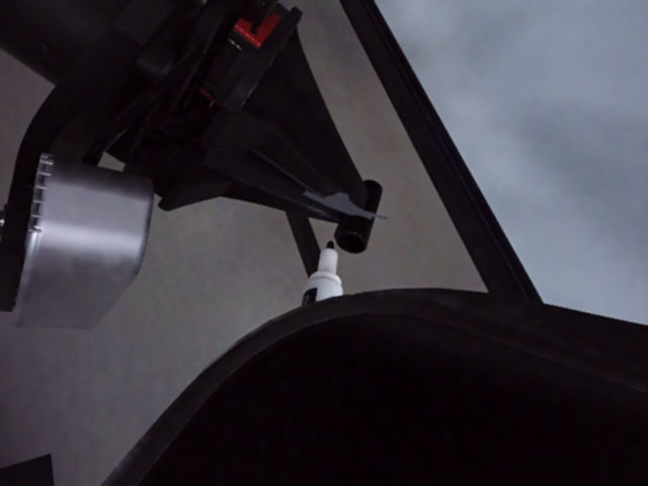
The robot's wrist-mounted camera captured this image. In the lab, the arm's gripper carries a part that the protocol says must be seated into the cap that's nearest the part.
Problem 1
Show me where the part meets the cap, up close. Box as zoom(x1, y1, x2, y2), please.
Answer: zoom(300, 200, 420, 320)
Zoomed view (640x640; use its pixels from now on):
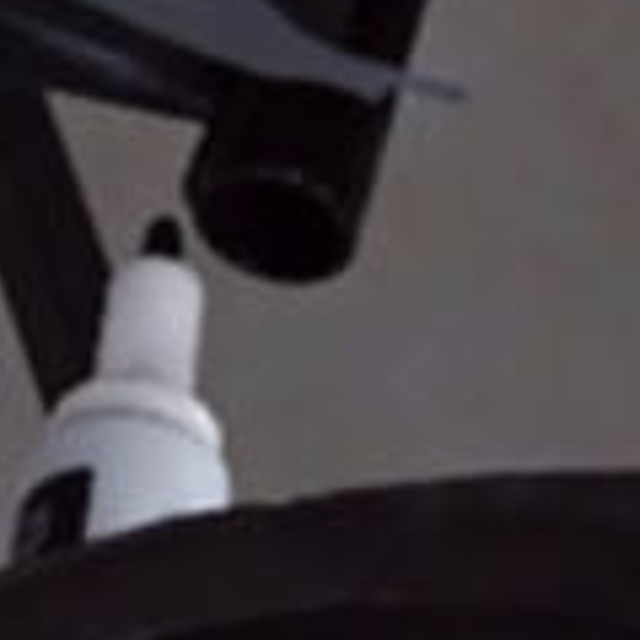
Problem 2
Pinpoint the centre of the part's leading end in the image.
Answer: [166, 219]
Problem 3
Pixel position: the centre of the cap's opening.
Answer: [271, 228]
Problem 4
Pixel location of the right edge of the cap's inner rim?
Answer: [338, 254]
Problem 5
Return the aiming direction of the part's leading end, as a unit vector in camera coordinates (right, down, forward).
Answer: [0.12, -0.70, 0.71]
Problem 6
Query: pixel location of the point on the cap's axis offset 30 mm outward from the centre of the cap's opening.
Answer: [163, 526]
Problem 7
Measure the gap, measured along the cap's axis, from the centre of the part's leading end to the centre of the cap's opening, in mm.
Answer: 2.7
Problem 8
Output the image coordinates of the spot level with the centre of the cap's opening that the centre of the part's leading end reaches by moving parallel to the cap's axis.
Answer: [176, 195]
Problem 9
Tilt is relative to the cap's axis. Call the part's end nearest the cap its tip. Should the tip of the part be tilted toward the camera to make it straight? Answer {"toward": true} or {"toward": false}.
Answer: {"toward": true}
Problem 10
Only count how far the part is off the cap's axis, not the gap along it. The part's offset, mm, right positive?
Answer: -8.3 mm
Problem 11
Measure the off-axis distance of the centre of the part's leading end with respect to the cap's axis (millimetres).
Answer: 8.3
